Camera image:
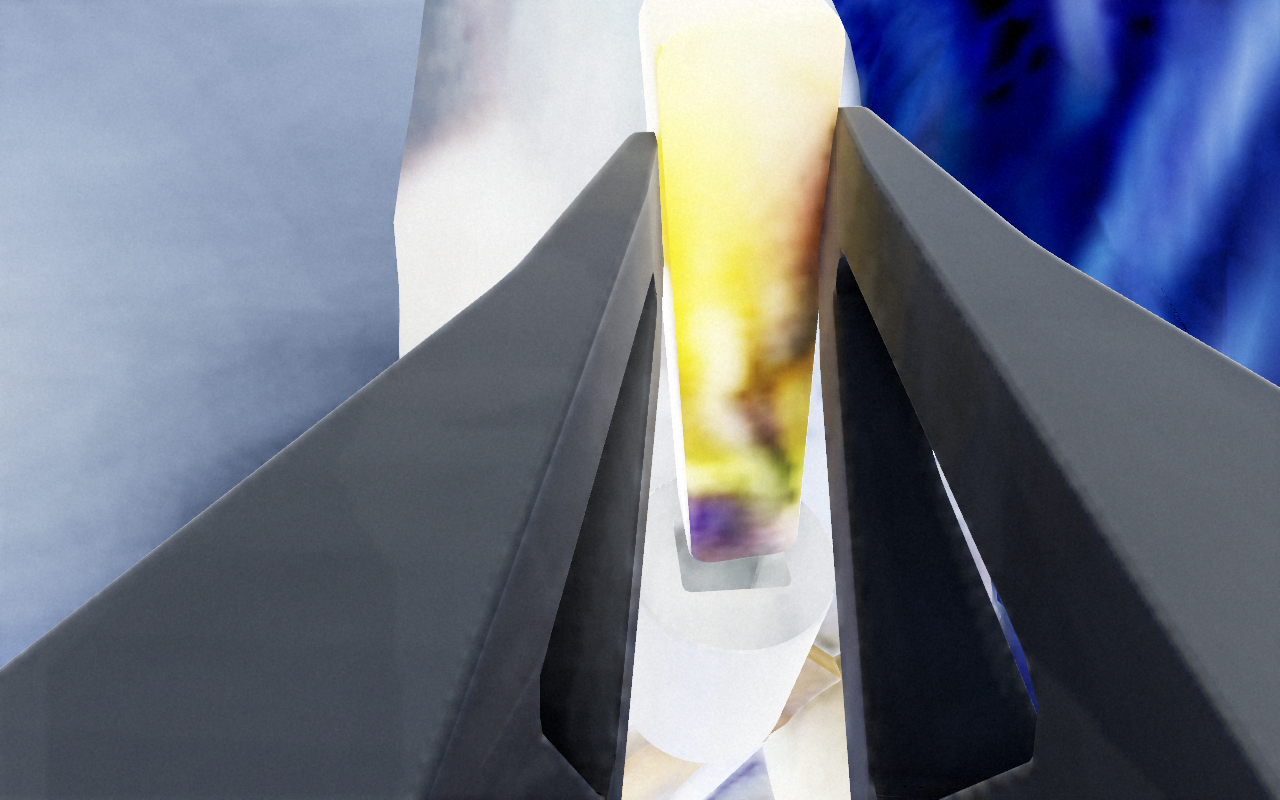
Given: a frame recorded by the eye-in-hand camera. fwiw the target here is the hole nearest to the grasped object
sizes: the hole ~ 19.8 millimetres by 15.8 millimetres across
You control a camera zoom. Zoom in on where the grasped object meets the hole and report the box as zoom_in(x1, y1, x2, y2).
zoom_in(560, 150, 1130, 720)
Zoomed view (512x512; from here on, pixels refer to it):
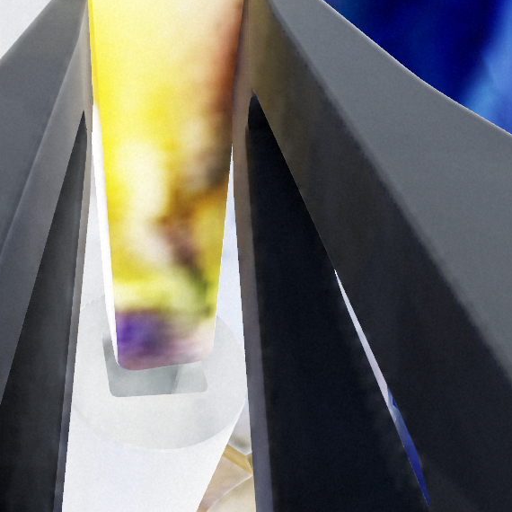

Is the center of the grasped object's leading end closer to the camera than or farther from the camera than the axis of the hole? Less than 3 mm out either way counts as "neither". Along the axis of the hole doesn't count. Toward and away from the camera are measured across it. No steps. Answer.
neither

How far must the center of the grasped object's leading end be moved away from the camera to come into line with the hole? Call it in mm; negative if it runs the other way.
2.3

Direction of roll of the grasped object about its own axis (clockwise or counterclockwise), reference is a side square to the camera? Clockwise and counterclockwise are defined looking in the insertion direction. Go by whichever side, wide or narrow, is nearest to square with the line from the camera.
Counterclockwise

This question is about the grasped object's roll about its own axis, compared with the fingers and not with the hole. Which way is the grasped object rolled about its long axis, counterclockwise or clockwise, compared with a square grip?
Counterclockwise

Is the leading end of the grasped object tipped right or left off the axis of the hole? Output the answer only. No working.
Right

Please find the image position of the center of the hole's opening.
[153, 360]

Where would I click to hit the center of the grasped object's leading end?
[158, 338]

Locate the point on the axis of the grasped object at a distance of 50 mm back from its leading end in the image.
[158, 129]

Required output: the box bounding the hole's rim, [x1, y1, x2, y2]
[100, 326, 209, 397]

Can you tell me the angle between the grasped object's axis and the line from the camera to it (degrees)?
35.5°

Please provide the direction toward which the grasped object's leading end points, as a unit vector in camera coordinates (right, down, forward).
[0.09, 0.71, 0.70]

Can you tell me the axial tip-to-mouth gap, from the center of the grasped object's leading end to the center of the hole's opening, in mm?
10.7 mm

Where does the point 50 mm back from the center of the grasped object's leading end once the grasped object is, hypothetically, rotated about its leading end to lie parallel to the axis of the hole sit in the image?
[208, 131]

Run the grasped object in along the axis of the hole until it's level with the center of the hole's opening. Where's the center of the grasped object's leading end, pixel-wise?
[150, 369]
